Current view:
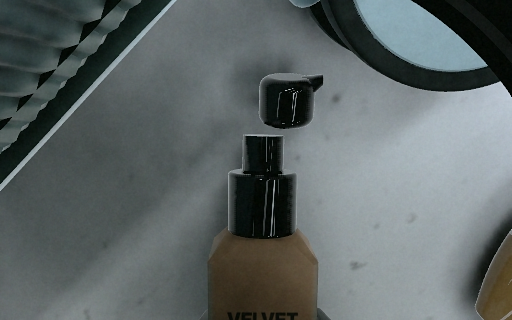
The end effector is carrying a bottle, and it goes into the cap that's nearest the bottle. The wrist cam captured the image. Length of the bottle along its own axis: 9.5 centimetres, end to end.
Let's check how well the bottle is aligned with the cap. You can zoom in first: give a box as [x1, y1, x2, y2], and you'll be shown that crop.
[160, 60, 370, 270]
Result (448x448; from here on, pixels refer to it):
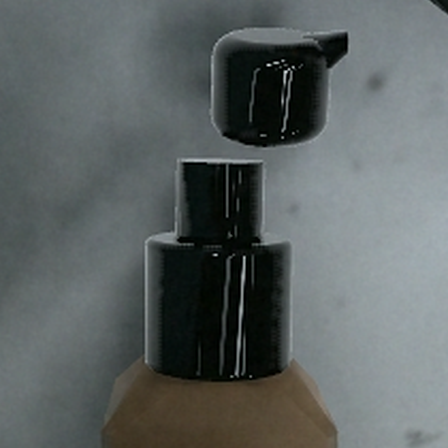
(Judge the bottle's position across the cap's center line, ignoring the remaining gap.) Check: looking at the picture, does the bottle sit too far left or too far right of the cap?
Too far left
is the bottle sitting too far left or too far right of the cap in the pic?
too far left
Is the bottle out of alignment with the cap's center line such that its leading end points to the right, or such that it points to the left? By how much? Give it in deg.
1° left
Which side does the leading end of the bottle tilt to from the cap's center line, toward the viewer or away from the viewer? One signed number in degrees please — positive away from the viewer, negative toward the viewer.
15
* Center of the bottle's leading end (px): (220, 160)
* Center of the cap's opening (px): (268, 134)
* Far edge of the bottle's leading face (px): (222, 158)
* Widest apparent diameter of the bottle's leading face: 88 px
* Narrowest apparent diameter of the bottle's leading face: 4 px
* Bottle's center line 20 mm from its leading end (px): (219, 313)
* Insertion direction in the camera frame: [0.02, -0.94, -0.35]
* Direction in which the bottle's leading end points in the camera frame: [0.01, -1.00, -0.10]
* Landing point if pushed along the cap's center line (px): (221, 136)
